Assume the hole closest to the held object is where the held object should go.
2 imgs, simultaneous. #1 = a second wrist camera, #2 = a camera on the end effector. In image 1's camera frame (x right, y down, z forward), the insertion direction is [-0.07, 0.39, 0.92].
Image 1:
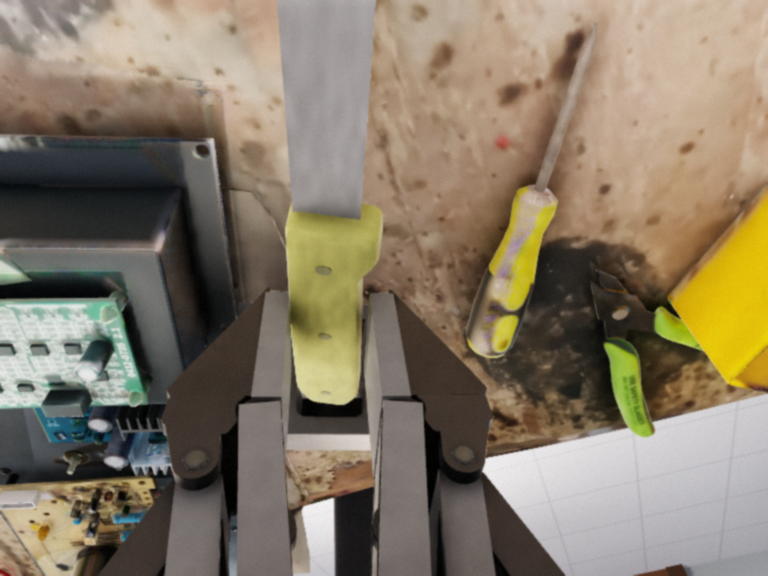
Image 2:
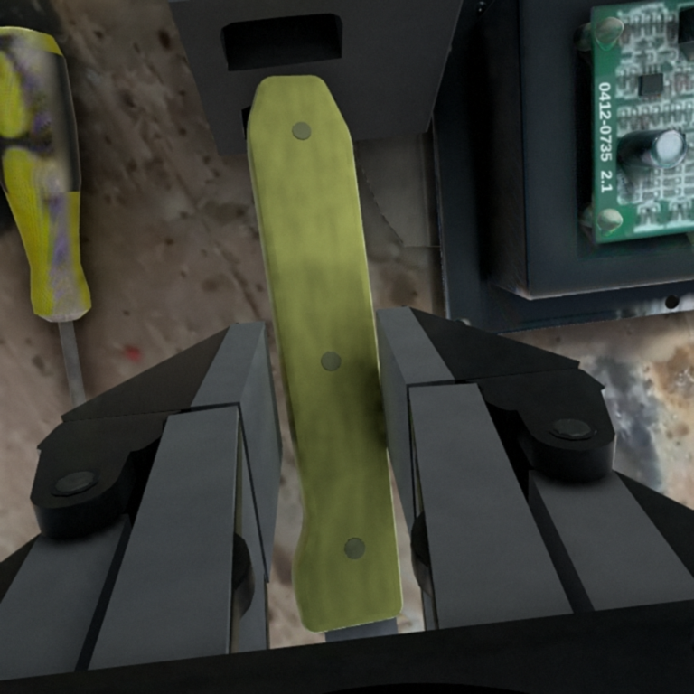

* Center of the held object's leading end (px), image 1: (329, 393)
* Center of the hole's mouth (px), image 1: (330, 399)
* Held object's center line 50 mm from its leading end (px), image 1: (328, 335)
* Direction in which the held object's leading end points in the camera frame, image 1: [-0.08, 0.50, 0.86]
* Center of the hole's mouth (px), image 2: (282, 42)
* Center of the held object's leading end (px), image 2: (290, 83)
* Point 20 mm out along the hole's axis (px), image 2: (294, 122)
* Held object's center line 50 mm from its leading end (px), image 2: (319, 315)
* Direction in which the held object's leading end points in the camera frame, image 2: [-0.13, -0.99, 0.11]
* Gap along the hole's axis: 11 mm
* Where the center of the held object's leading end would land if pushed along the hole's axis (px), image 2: (283, 41)
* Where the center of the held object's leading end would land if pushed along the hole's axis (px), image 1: (329, 399)
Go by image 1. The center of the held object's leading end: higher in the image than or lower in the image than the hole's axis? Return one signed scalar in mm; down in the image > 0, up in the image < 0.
0
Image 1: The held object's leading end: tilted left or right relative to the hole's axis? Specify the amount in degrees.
Left, 1°
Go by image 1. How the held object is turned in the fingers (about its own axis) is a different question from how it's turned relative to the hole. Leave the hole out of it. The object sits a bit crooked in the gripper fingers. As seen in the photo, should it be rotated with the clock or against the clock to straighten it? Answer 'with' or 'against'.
against
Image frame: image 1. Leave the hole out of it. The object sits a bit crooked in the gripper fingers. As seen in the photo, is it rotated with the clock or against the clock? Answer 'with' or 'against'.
with
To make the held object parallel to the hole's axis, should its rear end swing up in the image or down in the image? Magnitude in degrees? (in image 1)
Down, 7°
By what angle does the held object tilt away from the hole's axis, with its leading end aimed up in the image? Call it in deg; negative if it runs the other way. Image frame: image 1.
-7
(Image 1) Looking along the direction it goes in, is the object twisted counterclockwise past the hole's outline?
No.
